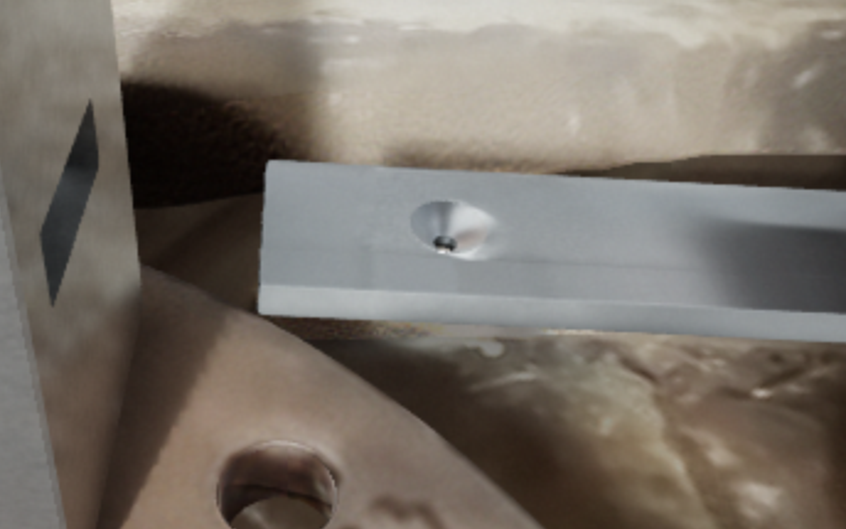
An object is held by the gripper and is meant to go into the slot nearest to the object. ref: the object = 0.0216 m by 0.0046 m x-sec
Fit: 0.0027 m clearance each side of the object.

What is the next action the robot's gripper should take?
Tilt the object's tail end 3 degrees up in the image and 2 degrees toward the camera, pivoting on its leading end. Roll it 4 degrees clockwise, as seen from its tail end. Move the object 4.1 mm up in the image and 2.0 mm toward the camera. Then slide it straight in.
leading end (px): (261,232)
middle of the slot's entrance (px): (73,194)
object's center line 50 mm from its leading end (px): (693,254)
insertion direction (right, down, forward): [-1.00, -0.01, -0.01]
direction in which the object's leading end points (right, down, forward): [-1.00, -0.06, -0.04]
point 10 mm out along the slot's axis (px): (162,195)
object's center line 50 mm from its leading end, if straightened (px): (700,234)
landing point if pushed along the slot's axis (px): (76,230)
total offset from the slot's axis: 4.5 mm
